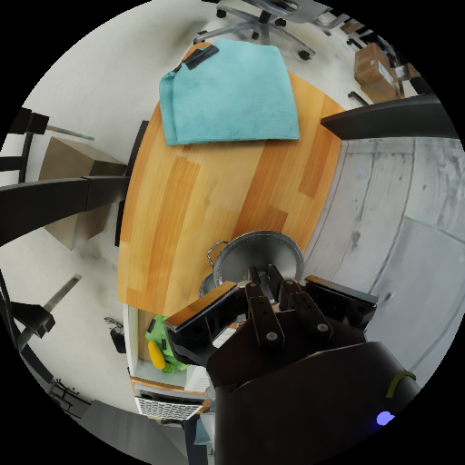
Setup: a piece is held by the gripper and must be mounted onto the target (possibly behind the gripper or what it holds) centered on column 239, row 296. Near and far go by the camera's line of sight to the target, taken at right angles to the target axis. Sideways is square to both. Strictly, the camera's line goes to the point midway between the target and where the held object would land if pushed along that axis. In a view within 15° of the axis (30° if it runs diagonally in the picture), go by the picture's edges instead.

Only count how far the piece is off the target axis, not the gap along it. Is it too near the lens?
Yes

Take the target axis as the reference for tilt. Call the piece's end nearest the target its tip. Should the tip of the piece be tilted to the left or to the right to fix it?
The tip should be tilted to the left.

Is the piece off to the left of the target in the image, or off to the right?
It's off to the right.

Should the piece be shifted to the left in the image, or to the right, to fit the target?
It should be shifted to the left.
